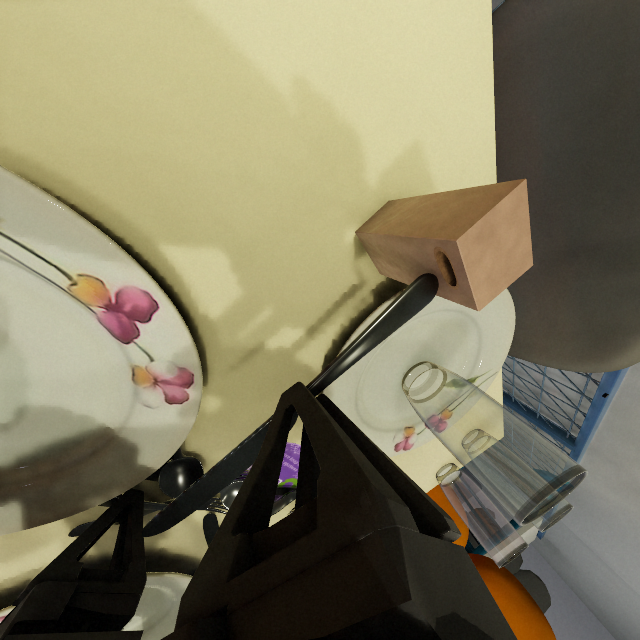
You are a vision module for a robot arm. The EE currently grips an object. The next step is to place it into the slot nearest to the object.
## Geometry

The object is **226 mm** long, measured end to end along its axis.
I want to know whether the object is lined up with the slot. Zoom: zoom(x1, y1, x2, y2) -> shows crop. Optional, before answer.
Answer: zoom(330, 210, 480, 360)
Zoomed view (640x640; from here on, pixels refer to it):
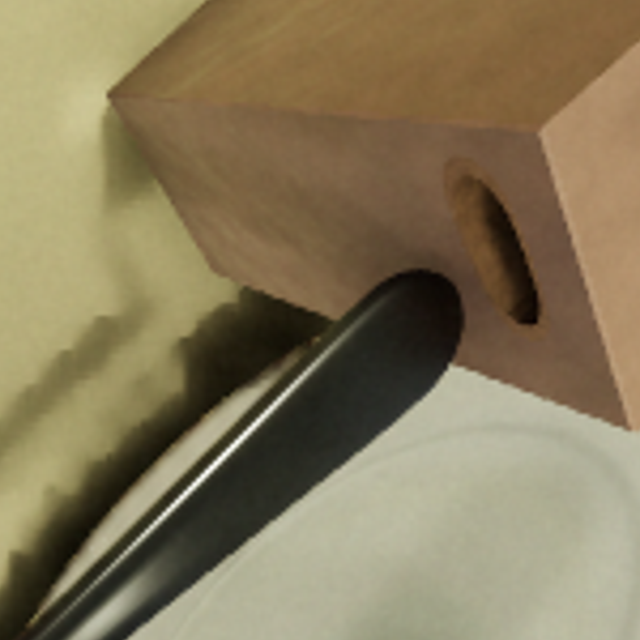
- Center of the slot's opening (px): (497, 254)
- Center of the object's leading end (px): (457, 292)
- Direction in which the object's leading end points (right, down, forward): [0.74, -0.67, 0.00]
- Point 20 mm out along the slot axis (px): (373, 363)
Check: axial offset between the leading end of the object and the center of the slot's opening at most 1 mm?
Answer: Yes
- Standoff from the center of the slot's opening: 0.4 mm
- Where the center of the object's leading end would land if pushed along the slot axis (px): (459, 290)
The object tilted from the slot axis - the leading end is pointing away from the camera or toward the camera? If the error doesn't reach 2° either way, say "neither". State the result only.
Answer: Away
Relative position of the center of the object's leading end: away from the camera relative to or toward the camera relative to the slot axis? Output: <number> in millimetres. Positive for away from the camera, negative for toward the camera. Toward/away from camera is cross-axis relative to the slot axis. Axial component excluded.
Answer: +12.9
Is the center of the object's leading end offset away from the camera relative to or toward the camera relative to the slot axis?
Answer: Away
